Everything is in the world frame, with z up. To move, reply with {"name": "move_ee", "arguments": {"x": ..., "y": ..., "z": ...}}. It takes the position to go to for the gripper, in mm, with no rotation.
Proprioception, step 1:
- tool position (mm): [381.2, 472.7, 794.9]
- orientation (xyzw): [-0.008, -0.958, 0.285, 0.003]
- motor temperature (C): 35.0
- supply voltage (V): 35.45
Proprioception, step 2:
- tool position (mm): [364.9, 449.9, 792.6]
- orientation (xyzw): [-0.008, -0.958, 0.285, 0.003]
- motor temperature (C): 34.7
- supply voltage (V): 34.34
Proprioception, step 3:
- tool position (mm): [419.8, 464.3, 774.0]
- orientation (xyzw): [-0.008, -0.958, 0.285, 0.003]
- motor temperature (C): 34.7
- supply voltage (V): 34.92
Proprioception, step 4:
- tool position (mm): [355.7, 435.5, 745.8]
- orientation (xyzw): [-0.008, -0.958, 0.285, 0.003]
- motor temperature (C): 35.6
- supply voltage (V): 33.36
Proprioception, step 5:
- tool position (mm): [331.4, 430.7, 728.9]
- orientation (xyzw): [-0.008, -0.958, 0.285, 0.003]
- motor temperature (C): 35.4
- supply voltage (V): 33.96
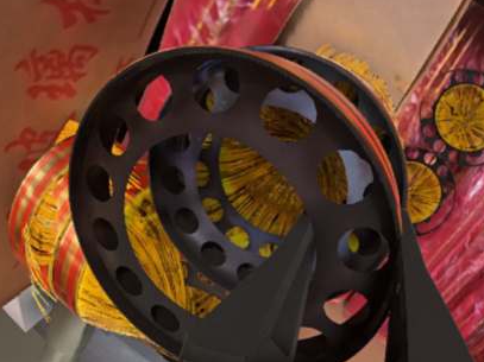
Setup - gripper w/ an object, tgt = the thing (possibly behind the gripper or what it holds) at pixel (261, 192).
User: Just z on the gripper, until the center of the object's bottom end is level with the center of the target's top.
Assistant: {"name": "move_ee", "arguments": {"x": 331.4, "y": 430.7, "z": 695.0}}
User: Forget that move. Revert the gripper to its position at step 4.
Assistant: {"name": "move_ee", "arguments": {"x": 355.7, "y": 435.5, "z": 745.8}}
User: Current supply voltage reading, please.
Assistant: 33.96 V
